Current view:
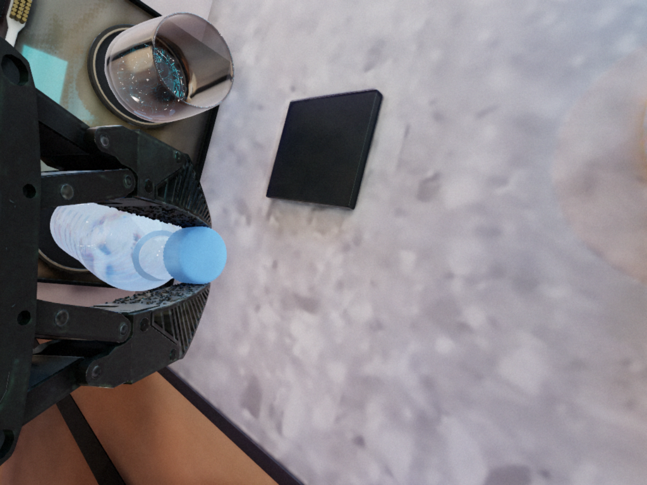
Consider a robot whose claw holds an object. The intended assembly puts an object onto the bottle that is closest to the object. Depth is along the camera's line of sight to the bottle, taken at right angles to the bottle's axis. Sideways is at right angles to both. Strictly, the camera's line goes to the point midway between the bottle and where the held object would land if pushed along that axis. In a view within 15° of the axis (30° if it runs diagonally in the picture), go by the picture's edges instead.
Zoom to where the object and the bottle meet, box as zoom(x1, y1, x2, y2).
zoom(120, 200, 240, 320)
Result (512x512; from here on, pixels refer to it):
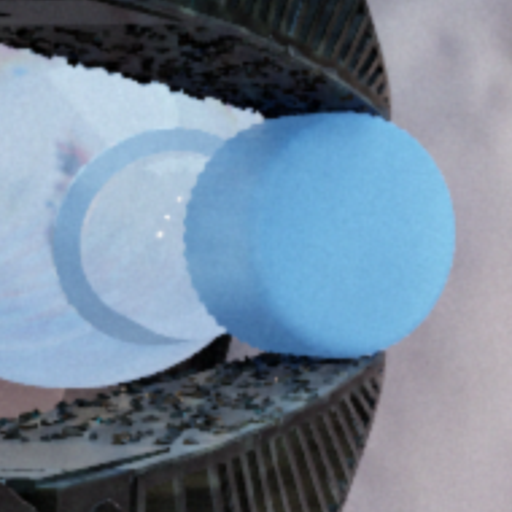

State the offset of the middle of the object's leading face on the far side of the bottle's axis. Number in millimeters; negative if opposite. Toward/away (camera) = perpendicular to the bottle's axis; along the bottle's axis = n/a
-3.0

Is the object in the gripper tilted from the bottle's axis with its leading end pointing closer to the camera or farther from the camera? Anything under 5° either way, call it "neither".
neither

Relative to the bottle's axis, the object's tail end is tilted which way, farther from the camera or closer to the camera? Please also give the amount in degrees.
2° farther

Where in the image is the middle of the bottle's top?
(203, 251)

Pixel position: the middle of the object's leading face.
(294, 234)

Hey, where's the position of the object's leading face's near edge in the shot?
(190, 190)

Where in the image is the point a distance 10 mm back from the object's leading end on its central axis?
(342, 234)

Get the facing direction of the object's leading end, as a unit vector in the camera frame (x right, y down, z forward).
[-0.82, 0.02, 0.57]

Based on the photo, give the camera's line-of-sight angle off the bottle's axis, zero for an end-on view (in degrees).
27

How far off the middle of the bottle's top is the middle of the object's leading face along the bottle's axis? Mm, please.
25.5 mm

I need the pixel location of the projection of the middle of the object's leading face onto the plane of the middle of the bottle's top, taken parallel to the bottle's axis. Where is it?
(205, 201)
